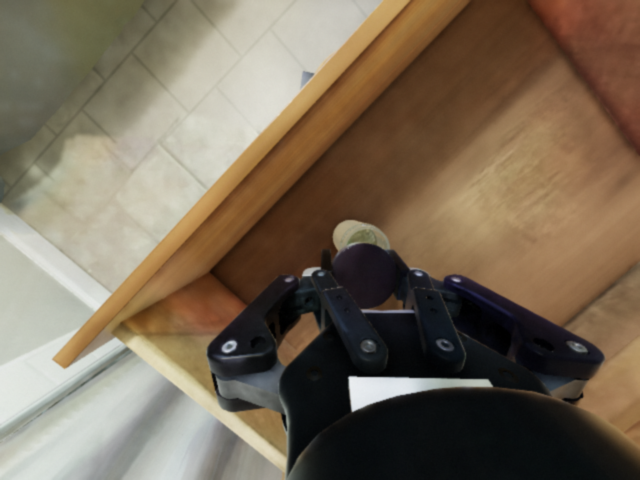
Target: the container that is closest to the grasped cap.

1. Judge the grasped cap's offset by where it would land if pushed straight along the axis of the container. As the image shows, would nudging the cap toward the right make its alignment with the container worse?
No
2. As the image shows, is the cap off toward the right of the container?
No
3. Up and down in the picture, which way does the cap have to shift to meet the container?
Up
